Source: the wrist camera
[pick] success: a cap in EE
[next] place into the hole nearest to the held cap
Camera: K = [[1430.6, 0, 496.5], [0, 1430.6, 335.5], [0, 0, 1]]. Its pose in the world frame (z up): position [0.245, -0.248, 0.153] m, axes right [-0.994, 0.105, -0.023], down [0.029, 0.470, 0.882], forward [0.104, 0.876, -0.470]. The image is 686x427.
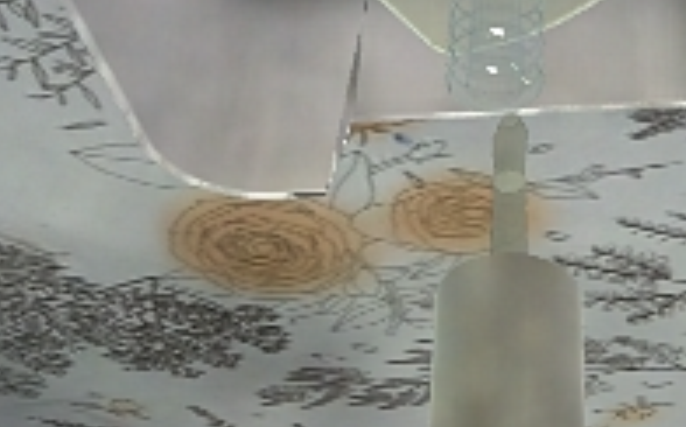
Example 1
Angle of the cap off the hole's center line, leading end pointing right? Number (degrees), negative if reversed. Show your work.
Leading end at [510, 119]
30 mm back along its center line: [508, 321]
If it were straight, that would be at [504, 346]
The difference has a component of 2.3 px right
At about 9.46 px/mm, that's 2.3 / 9.46 = 0.2 mm
Its back end leans asin(0.2 / 30) = 0° that way
So: 0
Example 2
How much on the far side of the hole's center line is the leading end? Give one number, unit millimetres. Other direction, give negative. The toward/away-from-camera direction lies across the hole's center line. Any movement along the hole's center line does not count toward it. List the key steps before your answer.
Leading end at [510, 119], hole at [494, 88]
Gap along the axis ≈ 2.9 mm
Pushed straight in, it lands at [510, 99]
Its miss has a component of 10.7 px away from the camera
Scale that way ≈ 5.28 px/mm
Offset = 10.7 / 5.28 = 2.0 mm
So: 2.0
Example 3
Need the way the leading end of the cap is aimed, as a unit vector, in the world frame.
[0.03, 0.16, -0.99]
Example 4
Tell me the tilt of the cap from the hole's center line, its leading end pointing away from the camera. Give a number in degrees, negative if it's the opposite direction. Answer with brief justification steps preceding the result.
Leading end at [510, 119]
30 mm back along its center line: [508, 321]
If it were straight, that would be at [504, 346]
The difference has a component of 21.9 px towards the camera
At about 4.47 px/mm, that's 21.9 / 4.47 = 4.9 mm
Its back end leans asin(4.9 / 30) = 9° that way, so its leading end points away from the camera
So: 9
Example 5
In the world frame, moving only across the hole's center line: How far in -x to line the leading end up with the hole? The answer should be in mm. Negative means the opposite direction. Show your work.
Move right ≈ -1.9 mm, along [-0.99, 0.12, 0.00]
Move away from the camera ≈ -2.0 mm, along [0.12, 0.99, 0.00]
x: -1.9 × -0.99 + -2.0 × 0.12 = 1.6 mm
So: -1.6
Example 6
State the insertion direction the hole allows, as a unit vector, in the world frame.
[0.00, 0.00, -1.00]
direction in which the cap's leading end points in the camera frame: [0.01, -0.79, 0.61]
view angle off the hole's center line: 52°
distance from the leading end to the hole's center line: 2.8 mm
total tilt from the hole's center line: 9°
